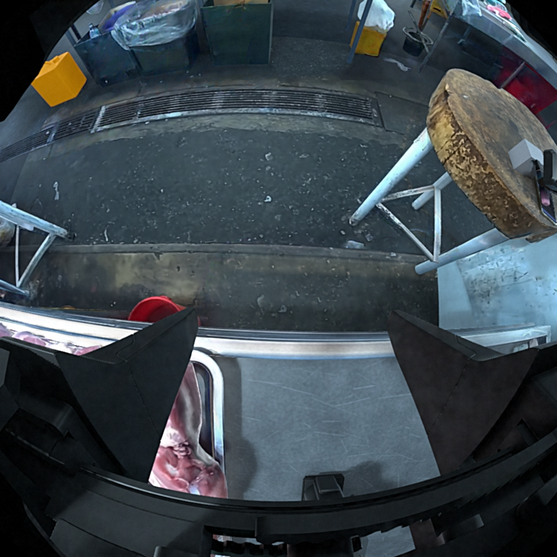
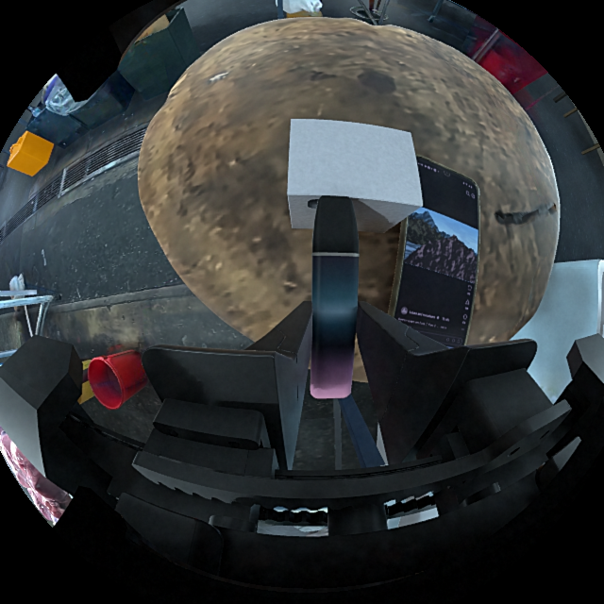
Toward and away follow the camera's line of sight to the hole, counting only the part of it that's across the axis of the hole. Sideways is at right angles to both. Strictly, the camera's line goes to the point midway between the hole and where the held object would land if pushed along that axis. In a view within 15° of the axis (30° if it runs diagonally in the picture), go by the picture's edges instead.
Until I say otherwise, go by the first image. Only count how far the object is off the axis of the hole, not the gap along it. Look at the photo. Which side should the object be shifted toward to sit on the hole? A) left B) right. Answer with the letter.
A
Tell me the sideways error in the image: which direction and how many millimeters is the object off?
Right, 12 mm
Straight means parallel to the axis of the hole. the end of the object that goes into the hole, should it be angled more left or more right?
left
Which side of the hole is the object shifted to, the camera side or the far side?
The camera side, 4 mm.
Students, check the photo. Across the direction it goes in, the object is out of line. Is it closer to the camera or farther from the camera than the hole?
Closer
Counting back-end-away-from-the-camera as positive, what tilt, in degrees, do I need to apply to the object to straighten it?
-4.0 degrees
